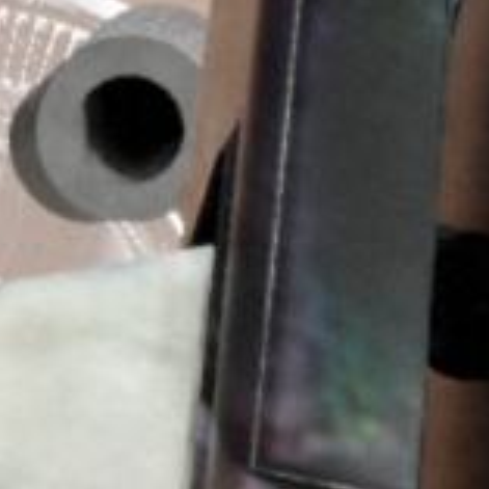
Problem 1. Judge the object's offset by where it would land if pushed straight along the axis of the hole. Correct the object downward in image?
No

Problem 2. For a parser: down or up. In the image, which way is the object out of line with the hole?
down

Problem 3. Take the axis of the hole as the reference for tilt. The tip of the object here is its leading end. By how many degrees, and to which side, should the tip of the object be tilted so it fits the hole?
6° to the right

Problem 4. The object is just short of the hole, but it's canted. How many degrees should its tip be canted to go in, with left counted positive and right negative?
-6°

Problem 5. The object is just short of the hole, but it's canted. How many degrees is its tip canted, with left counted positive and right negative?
+6°

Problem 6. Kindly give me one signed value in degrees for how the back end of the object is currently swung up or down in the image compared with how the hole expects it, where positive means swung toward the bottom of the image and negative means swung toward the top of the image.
-6°

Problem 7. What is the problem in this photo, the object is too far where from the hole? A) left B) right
B
